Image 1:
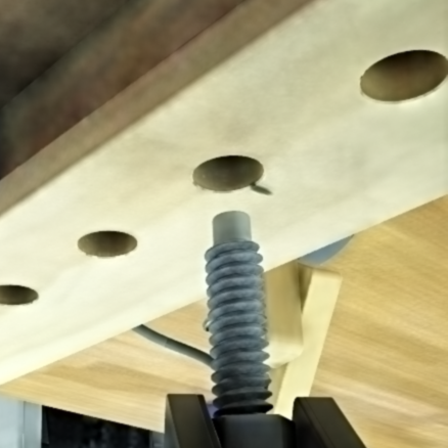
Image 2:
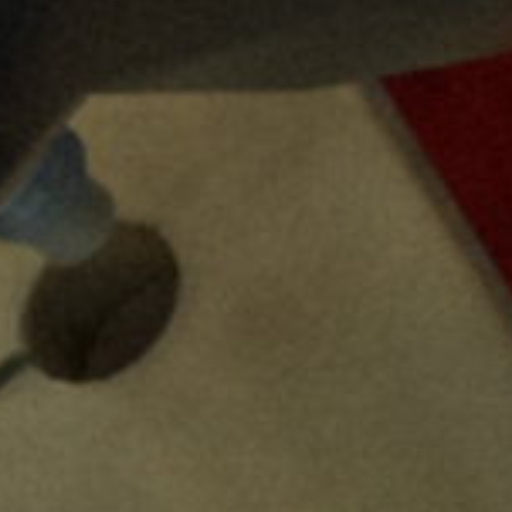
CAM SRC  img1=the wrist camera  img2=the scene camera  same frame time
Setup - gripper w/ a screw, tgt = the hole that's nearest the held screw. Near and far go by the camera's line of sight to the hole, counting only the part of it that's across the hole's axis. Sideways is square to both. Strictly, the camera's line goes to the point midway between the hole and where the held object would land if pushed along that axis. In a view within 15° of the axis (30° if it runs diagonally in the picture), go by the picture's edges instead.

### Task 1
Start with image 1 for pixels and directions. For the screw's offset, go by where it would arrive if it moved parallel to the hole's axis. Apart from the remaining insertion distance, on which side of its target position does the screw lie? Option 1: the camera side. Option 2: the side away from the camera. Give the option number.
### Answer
1
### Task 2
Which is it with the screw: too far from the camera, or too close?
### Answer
Too close to the camera, 5.9 mm.
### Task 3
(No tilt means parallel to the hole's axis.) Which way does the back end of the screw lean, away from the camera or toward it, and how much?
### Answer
Away from the camera, 4 degrees.
